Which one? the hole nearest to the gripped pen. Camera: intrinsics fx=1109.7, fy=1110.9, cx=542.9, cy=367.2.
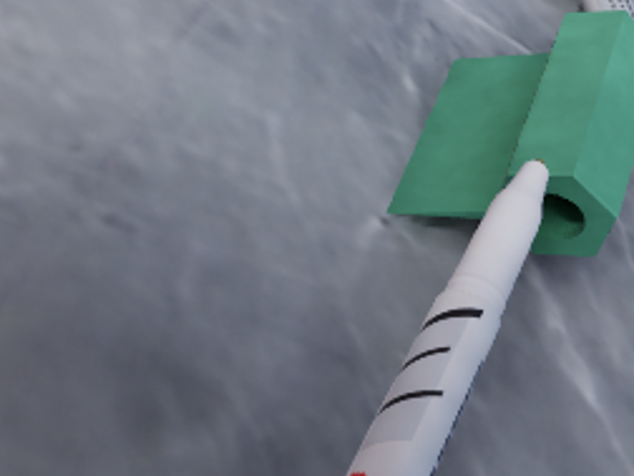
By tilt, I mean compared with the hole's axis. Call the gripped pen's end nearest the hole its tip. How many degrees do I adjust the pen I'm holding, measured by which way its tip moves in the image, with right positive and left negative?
-5°
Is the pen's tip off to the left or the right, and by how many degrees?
The right, 5°
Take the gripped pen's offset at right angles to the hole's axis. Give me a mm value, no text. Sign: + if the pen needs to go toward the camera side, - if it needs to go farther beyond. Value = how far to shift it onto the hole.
-13
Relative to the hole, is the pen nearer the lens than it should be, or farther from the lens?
Nearer
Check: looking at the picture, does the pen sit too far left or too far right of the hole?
Too far left
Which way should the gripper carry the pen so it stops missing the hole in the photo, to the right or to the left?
It should carry it to the right.
